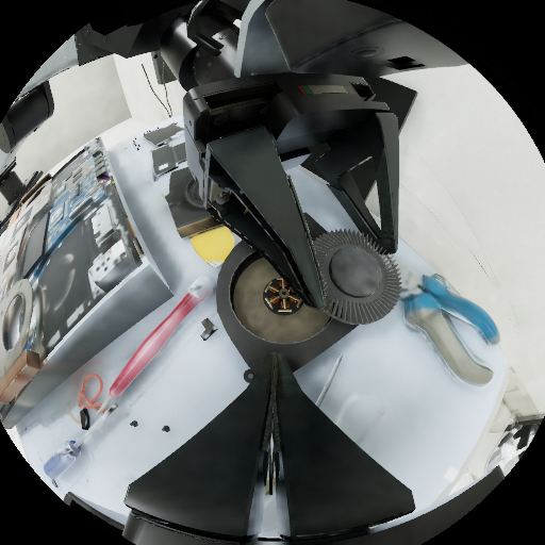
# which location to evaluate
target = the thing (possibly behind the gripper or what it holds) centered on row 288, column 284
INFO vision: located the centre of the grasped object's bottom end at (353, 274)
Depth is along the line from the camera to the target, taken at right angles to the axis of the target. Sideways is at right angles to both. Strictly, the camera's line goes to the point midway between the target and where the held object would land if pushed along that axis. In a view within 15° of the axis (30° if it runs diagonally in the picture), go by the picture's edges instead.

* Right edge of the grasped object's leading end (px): (398, 293)
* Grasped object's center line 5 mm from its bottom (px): (356, 269)
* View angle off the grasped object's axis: 36 degrees
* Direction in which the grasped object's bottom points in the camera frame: [-0.01, 0.49, 0.87]
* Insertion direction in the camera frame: [0.01, 0.50, 0.87]
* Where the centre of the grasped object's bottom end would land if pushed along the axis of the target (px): (351, 278)
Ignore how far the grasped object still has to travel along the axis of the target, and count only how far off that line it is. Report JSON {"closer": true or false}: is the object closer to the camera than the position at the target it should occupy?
{"closer": false}
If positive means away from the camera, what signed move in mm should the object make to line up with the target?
-22.0 mm
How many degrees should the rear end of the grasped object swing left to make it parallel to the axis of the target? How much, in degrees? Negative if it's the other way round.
1
